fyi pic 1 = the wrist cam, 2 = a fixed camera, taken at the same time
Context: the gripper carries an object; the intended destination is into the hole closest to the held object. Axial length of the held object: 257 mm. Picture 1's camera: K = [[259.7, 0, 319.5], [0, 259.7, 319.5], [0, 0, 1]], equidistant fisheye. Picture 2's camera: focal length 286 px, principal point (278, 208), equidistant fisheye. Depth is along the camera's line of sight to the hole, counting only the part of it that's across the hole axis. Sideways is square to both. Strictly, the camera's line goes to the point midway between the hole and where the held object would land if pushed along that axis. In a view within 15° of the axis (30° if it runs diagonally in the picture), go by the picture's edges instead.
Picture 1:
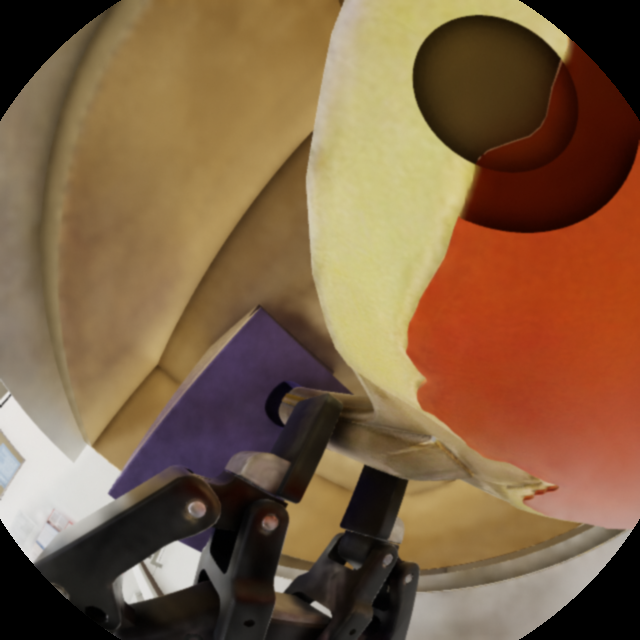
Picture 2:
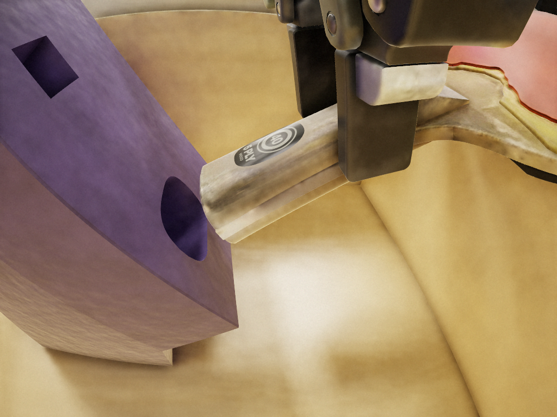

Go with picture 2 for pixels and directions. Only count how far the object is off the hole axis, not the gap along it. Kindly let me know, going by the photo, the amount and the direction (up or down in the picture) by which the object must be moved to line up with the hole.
Up, 1.4 mm

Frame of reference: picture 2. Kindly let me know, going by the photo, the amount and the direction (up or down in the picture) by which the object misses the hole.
Down, 1.4 mm

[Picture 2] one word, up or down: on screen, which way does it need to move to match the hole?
up

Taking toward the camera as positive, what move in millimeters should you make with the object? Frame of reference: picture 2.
-1.0 mm

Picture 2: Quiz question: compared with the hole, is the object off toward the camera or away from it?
Toward it
